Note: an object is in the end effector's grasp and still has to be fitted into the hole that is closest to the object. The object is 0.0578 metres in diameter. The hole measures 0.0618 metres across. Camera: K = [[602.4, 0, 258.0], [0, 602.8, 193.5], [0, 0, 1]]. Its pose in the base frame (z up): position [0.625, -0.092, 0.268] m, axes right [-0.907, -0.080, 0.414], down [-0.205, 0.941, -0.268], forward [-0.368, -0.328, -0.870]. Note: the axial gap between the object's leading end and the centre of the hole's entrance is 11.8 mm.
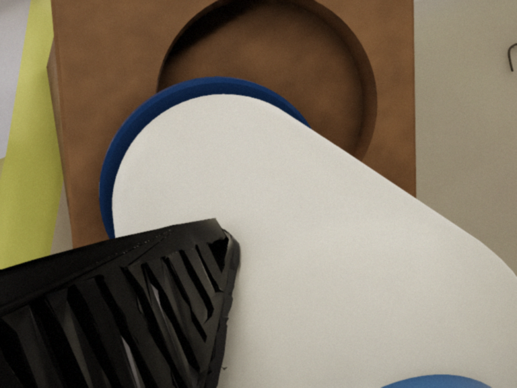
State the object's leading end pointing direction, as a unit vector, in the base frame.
[-0.03, -0.58, -0.81]
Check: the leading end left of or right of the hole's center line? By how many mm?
Left, 15.8 mm
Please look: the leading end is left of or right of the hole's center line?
Left
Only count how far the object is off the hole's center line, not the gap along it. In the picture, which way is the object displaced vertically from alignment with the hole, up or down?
Down
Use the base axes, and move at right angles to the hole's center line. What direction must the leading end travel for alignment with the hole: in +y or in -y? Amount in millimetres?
-y, 21.6 mm
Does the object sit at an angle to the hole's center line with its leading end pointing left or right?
Left
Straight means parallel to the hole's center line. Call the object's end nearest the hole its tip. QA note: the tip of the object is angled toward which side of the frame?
Left
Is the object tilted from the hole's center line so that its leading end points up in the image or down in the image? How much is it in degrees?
Up, 12°
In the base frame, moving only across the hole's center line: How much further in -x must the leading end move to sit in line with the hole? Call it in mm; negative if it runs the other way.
9.5
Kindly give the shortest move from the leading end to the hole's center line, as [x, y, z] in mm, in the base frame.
[-9.5, -21.6, 12.7]
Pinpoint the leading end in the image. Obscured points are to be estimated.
[215, 189]
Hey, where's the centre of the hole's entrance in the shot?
[269, 105]
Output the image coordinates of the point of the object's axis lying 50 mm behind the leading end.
[268, 277]
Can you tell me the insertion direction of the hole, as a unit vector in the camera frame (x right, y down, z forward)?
[-0.14, -0.12, 0.98]
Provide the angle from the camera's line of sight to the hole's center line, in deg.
9°
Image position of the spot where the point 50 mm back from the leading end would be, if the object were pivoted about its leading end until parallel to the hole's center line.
[235, 222]
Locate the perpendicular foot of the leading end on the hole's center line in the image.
[276, 104]
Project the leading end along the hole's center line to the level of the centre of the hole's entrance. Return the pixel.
[212, 184]
